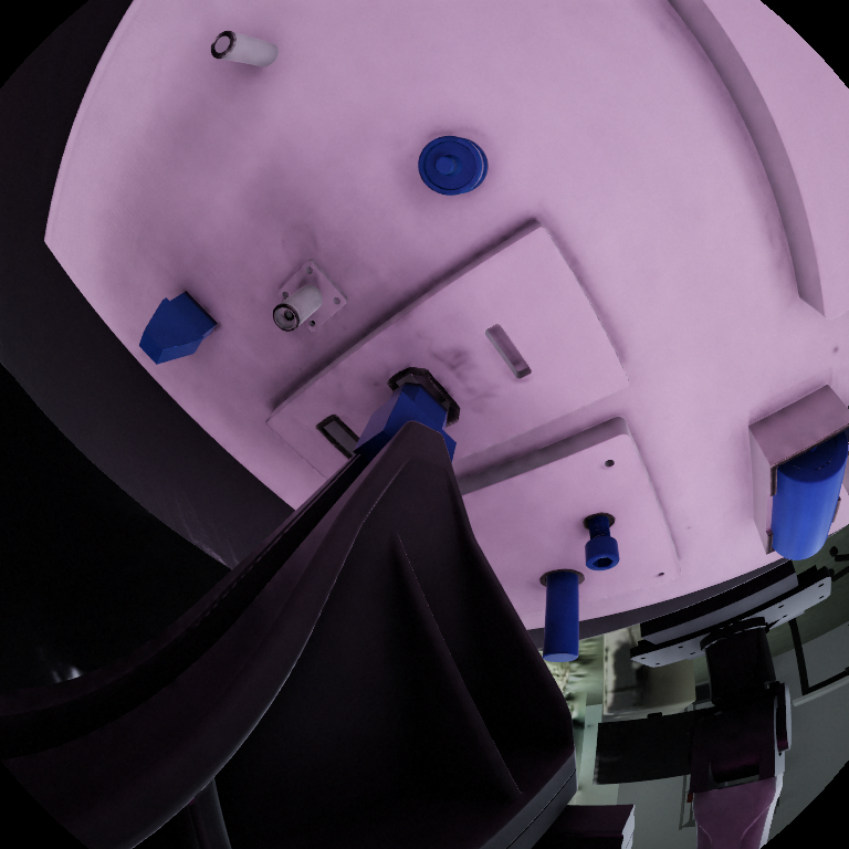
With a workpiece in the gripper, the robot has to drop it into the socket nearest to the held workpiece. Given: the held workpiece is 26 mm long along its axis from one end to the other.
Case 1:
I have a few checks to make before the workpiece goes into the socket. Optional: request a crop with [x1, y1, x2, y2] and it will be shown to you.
[360, 330, 480, 450]
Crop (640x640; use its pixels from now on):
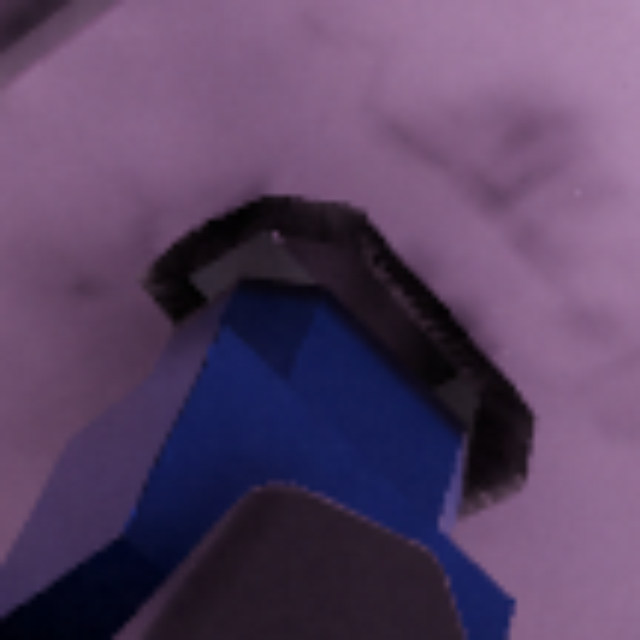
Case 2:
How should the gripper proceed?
It's lined up and straight, so guide it straight in.
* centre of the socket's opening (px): (349, 360)
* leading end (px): (340, 395)
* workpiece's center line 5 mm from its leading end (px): (319, 451)
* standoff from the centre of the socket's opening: 2.9 mm
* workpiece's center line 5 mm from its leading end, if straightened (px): (320, 452)
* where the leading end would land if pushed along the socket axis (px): (351, 364)
